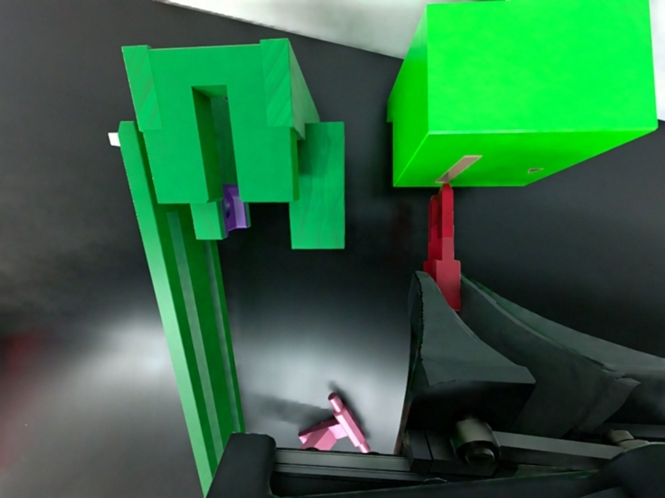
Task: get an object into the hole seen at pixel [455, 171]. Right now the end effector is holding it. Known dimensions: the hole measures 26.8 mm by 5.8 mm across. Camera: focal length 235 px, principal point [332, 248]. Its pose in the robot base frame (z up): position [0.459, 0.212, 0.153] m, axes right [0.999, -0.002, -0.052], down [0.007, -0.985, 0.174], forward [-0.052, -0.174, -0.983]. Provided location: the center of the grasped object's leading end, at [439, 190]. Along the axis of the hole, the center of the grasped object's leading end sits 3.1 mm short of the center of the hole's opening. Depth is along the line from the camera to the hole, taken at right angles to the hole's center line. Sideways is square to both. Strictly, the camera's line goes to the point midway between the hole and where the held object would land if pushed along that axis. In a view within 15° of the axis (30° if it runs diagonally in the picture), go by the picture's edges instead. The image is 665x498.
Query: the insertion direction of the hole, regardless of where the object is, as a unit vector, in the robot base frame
[0.00, 0.97, -0.23]
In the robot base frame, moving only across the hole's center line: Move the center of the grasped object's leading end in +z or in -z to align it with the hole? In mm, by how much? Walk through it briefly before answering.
Move right ≈ 6.9 mm, along [0.92, 0.09, 0.38]
Move away from the camera ≈ -17.1 mm, along [0.39, -0.21, -0.90]
z: 6.9 × 0.38 + -17.1 × -0.9 = 18.0 mm
Answer: +z, 18.0 mm
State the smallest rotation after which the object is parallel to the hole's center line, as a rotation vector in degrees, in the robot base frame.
[1, 0, 1]
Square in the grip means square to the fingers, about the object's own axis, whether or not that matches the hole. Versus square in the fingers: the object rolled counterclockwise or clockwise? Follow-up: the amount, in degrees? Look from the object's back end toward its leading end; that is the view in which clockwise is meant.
Counterclockwise, 6°
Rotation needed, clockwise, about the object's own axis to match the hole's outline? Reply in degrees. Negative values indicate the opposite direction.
+7
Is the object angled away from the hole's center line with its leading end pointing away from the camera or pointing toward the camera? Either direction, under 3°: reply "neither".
neither
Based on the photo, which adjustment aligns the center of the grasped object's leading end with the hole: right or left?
Right
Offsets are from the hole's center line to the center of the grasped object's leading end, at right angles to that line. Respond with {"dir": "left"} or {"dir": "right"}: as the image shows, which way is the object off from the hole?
{"dir": "left"}
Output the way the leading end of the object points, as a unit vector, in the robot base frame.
[0.01, 0.97, -0.25]
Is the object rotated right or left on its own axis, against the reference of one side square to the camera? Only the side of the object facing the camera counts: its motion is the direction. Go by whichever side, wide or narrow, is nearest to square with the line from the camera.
Right
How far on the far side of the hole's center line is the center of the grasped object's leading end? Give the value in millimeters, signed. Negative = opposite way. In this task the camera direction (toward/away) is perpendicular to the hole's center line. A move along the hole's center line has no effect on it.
+17.1
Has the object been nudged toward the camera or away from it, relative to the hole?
Away from it
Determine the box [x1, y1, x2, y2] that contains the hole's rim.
[436, 157, 479, 181]
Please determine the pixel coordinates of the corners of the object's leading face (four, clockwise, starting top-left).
[442, 182], [450, 182], [436, 197], [429, 197]
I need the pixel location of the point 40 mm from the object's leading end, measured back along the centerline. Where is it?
[439, 269]
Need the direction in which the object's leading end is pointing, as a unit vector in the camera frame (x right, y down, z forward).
[0.02, -1.00, 0.07]
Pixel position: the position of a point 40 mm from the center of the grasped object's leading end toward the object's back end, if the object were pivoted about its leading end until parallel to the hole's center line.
[440, 269]
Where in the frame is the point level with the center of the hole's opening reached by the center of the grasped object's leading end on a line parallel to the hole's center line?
[439, 184]
